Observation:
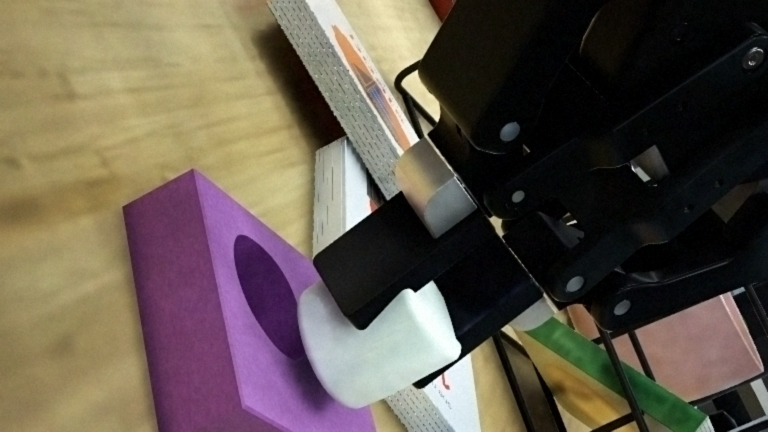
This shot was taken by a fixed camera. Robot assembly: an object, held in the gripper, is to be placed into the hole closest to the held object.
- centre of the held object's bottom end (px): (322, 353)
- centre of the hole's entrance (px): (270, 296)

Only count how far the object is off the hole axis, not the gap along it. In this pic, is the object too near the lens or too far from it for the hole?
Too near

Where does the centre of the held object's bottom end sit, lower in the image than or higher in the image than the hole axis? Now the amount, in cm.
lower, 1.73 cm

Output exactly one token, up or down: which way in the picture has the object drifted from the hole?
down

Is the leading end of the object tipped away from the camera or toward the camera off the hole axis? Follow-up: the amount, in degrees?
toward, 1 degree
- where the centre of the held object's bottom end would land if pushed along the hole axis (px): (300, 364)
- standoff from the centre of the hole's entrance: 0.61 cm
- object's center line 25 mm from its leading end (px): (417, 308)
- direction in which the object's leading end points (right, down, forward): [-0.87, 0.44, 0.24]
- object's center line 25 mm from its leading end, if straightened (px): (416, 308)
